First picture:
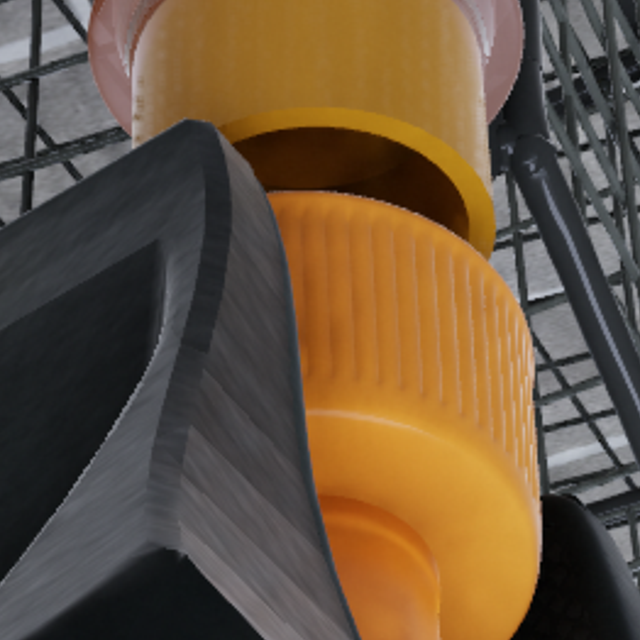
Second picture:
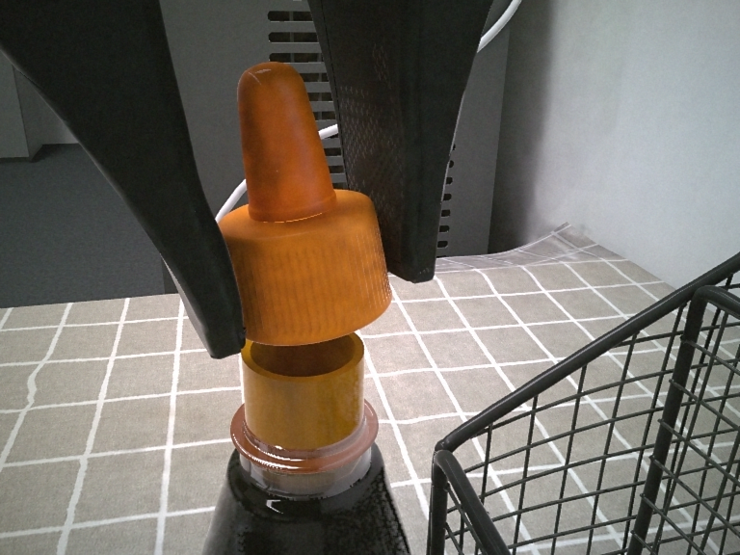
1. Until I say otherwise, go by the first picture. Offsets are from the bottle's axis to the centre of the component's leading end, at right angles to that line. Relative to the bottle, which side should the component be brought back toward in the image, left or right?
Right
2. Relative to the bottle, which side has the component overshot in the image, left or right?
Left
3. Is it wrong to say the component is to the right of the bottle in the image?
Yes
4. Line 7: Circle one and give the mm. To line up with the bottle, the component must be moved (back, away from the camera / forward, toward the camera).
Forward, toward the camera, 2 mm
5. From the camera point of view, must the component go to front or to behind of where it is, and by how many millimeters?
To front, 2 mm
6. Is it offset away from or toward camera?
Away
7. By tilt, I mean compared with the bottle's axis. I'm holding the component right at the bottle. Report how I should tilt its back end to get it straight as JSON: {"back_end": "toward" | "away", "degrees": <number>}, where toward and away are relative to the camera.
{"back_end": "away", "degrees": 9.2}
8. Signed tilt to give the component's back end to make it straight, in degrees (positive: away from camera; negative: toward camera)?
+9.2°
